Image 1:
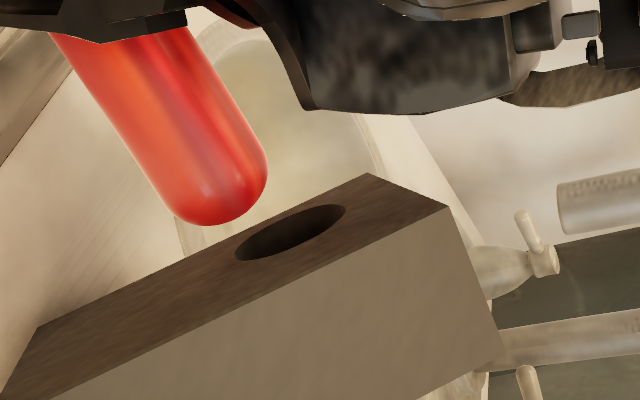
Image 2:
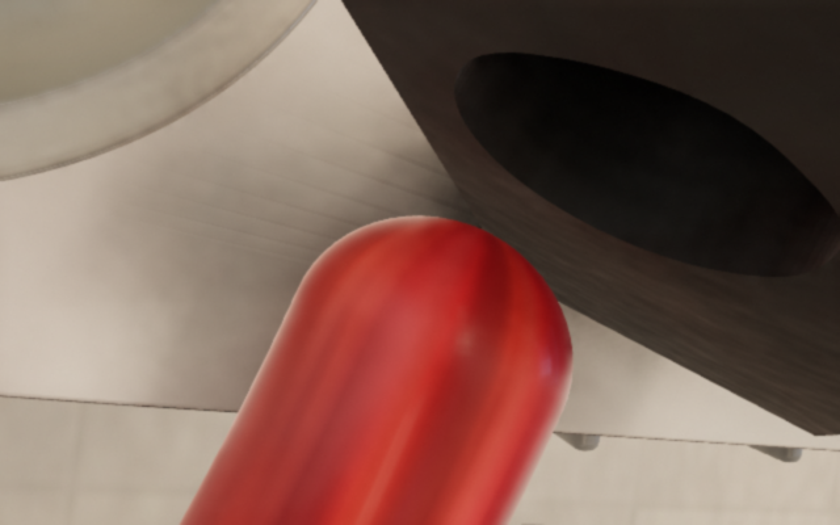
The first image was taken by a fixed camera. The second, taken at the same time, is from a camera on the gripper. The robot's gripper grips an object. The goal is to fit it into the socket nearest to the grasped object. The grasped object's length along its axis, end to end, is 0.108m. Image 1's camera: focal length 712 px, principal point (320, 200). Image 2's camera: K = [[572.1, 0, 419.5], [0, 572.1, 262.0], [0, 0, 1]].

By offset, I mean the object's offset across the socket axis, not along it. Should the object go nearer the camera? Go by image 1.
Yes
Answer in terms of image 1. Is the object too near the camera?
No
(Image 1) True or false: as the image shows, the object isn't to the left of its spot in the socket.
False
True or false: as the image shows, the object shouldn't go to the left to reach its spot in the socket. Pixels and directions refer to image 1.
True
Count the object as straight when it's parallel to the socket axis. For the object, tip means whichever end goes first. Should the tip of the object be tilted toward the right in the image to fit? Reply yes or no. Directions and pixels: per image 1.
no
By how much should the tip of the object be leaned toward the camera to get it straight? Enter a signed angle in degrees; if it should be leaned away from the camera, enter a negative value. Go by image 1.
-7°
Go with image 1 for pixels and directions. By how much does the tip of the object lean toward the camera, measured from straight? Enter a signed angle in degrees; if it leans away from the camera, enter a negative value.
7°
